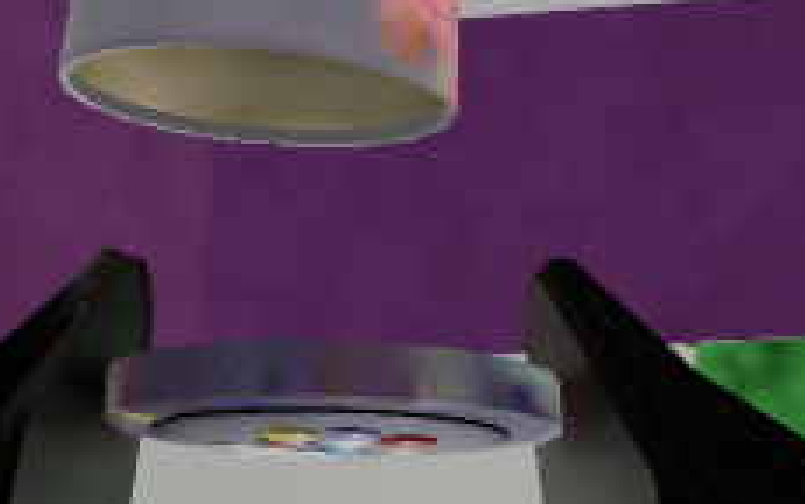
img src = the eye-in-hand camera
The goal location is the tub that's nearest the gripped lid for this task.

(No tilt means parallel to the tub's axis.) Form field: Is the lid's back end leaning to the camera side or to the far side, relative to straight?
The back end leans 8° to the camera side.

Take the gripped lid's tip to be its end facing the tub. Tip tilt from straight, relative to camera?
8° away from the camera.

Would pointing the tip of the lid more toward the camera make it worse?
No

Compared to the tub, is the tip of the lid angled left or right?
Left.

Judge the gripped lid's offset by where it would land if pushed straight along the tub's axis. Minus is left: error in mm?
10.6 mm

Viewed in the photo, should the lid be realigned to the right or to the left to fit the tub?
Left

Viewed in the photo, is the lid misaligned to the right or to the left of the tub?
Right
